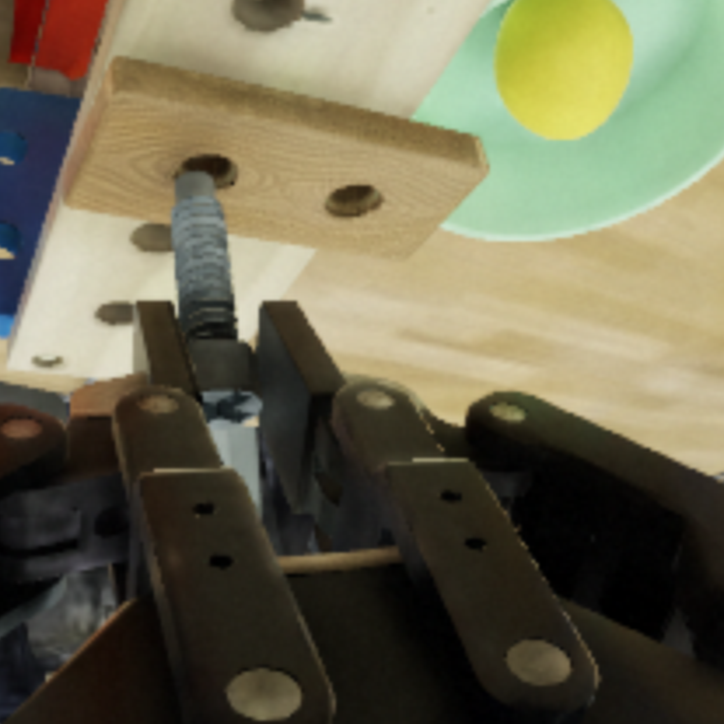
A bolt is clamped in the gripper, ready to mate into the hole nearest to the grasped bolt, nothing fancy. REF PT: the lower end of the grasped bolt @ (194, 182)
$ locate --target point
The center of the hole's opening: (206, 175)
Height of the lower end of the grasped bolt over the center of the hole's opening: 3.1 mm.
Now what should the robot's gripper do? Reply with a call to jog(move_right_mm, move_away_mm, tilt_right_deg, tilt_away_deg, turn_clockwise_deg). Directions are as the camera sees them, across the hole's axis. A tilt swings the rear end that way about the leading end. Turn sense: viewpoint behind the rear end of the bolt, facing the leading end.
jog(2.7, 2.1, -1, 1, 0)
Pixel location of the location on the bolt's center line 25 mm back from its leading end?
(204, 283)
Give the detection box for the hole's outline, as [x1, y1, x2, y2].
[175, 155, 236, 193]
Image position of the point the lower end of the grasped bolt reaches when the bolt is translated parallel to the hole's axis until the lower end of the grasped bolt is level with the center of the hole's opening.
(193, 170)
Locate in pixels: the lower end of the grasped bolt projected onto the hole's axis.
(207, 187)
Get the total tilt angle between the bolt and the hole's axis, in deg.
2
